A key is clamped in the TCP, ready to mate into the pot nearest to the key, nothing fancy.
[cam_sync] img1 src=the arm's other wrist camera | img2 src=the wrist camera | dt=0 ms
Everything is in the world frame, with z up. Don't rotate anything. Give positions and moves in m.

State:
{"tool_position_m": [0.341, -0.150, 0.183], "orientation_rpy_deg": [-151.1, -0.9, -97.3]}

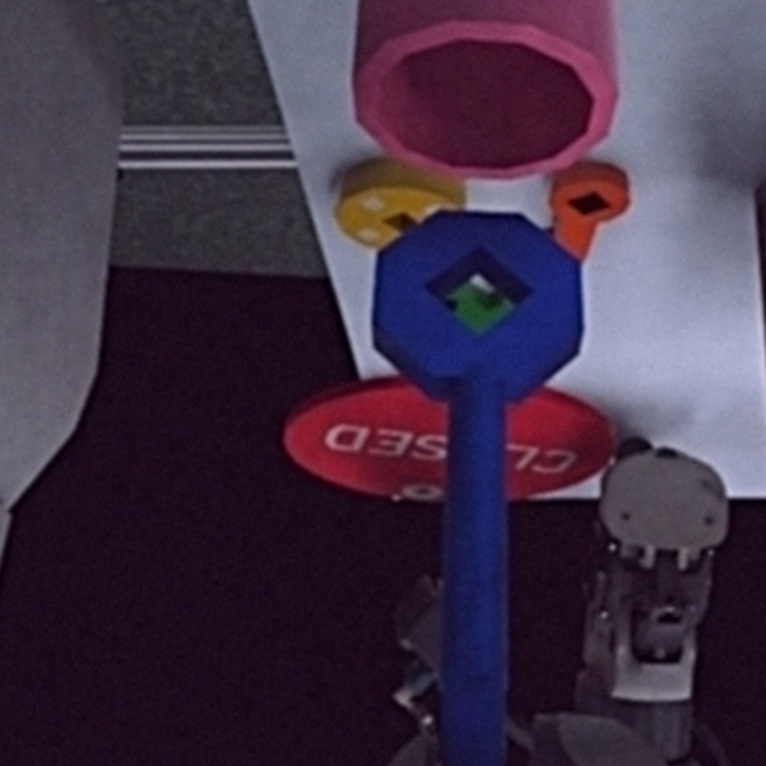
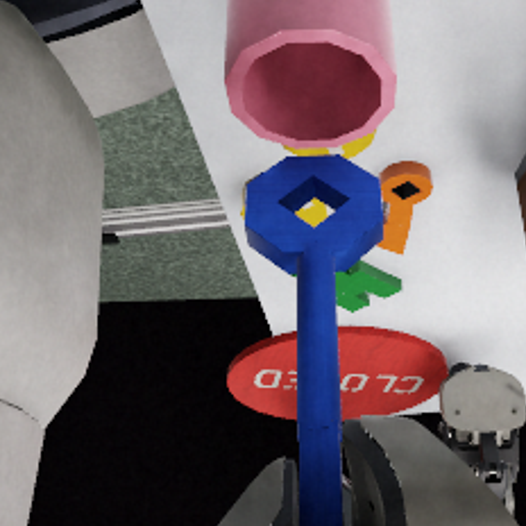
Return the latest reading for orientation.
[-151.1, -0.9, -97.3]
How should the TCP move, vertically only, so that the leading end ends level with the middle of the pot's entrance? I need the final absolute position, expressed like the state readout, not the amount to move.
[0.341, -0.150, 0.162]
